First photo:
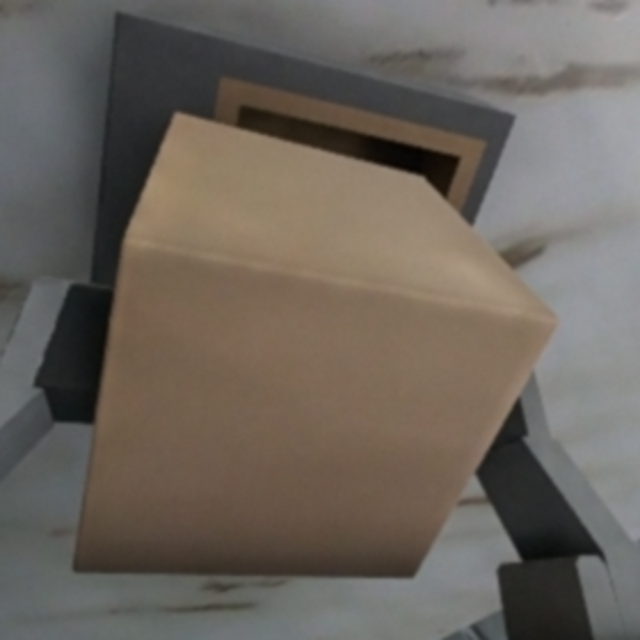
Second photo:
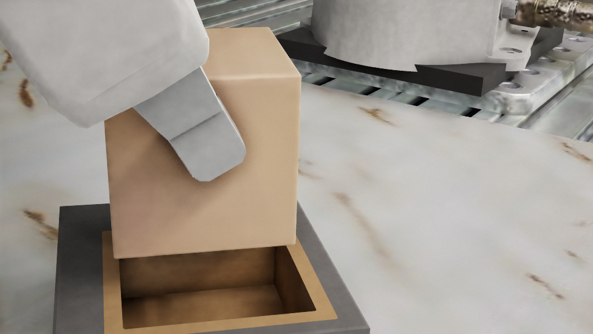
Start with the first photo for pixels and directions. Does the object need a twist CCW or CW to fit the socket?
It needs a 2° twist CCW.
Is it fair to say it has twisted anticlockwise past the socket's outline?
No
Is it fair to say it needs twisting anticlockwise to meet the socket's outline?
Yes
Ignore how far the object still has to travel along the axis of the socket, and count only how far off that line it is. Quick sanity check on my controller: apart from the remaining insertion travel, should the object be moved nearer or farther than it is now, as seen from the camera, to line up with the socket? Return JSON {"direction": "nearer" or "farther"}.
{"direction": "farther"}
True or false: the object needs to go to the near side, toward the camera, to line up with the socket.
False
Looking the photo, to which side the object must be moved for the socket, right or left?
Right
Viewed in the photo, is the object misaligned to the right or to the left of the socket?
Left
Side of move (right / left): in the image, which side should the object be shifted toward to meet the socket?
Right
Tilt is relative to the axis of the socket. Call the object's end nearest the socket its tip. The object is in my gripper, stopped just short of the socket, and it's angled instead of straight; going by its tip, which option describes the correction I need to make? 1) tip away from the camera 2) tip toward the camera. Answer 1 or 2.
1
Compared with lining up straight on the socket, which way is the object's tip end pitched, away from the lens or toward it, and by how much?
Toward the lens, 2°
